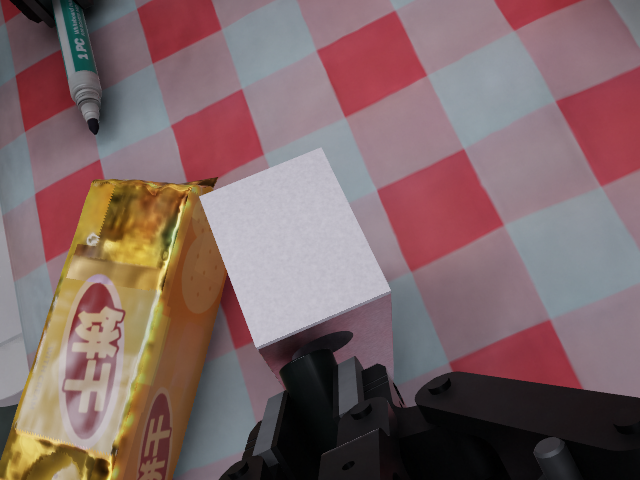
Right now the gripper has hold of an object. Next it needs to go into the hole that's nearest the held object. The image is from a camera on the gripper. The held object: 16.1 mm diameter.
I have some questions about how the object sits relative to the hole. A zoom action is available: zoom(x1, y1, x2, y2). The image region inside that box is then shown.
zoom(180, 280, 380, 480)
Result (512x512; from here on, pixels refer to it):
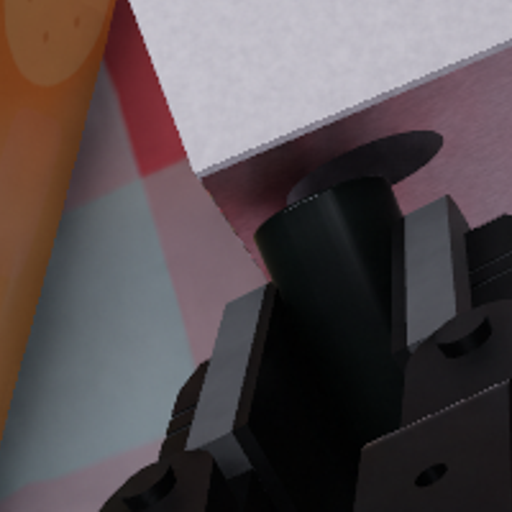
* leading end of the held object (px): (320, 206)
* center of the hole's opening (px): (365, 171)
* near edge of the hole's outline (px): (356, 147)
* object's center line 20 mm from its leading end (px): (393, 377)
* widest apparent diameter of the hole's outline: 169 px
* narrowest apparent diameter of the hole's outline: 50 px
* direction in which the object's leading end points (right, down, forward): [-0.40, -0.85, 0.35]
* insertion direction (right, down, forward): [-0.37, -0.82, 0.42]
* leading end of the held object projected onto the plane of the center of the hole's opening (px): (311, 185)
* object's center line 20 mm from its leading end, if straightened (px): (389, 377)
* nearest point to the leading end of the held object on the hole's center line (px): (374, 192)
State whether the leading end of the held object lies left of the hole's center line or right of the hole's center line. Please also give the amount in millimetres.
left, 6 mm
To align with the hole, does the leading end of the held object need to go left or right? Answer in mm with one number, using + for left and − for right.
-6
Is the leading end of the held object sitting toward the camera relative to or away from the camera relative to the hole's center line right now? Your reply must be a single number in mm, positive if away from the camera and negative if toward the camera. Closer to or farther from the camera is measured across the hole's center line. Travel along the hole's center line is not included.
-3
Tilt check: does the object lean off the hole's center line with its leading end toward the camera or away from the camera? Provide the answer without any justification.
toward
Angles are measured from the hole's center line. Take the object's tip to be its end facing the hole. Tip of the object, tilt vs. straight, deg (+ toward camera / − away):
5°
